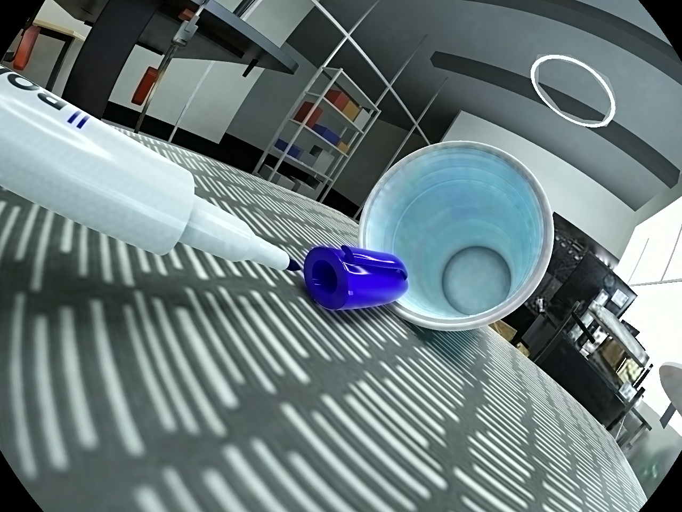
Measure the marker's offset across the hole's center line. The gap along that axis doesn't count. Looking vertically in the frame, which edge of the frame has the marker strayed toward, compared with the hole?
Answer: The top edge
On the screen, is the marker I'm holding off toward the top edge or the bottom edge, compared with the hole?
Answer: top
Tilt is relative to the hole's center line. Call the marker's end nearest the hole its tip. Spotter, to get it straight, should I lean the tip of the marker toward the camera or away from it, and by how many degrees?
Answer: Toward the camera, 8°
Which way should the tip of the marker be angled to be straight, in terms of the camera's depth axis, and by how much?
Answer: Toward the camera, 8°
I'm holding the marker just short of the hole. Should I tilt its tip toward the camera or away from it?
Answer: Toward the camera.
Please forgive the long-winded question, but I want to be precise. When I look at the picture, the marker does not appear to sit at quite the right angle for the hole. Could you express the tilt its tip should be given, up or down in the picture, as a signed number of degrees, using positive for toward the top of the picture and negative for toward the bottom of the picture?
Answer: +11°
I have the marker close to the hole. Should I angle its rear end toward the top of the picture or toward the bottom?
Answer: Bottom
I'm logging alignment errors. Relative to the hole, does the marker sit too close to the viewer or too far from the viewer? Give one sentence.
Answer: It sits too close to the viewer.
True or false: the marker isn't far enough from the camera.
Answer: True
